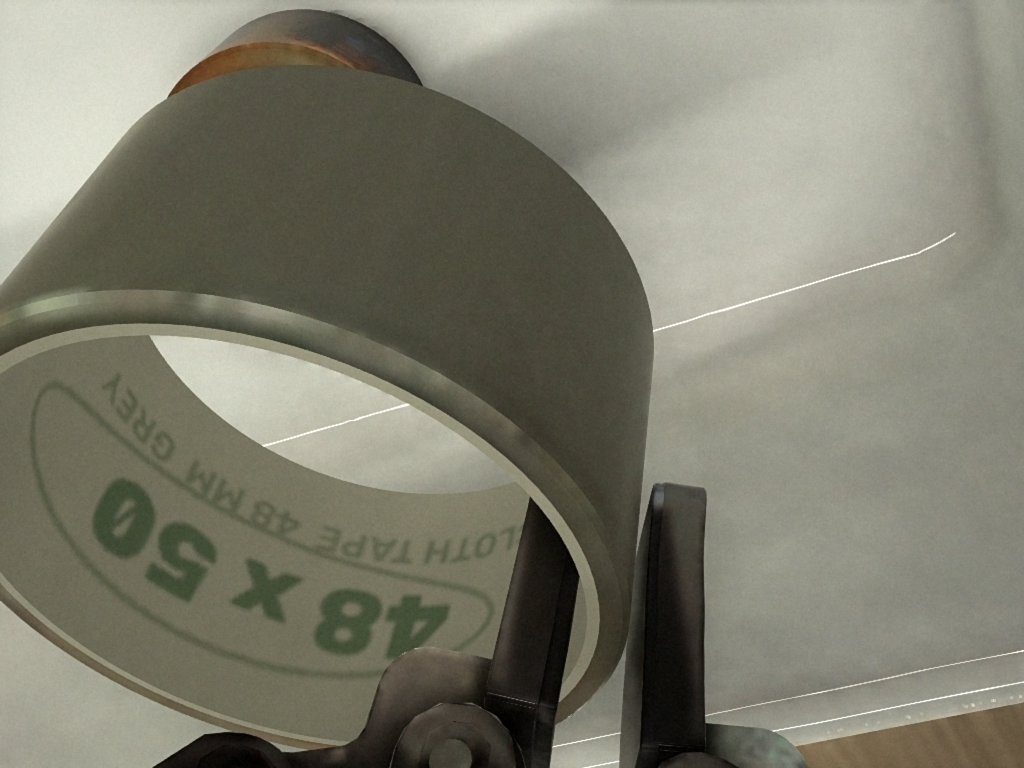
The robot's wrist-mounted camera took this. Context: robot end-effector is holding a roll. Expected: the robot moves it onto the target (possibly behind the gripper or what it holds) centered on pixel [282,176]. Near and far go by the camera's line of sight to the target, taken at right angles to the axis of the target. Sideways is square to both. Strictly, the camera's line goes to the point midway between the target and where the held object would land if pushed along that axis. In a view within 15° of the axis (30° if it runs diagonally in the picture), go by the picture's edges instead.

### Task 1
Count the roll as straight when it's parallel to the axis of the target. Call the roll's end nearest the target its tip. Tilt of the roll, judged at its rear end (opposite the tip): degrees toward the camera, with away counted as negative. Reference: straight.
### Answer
-11°

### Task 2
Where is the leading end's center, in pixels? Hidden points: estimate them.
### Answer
(370, 326)

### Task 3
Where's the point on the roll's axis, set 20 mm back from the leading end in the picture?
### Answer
(335, 417)

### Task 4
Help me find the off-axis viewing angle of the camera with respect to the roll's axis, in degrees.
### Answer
43

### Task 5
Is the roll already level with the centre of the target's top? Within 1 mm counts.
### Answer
no

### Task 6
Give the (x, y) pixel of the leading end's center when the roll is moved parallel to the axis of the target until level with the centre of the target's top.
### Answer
(409, 227)

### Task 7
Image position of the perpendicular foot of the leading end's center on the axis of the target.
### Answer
(219, 268)
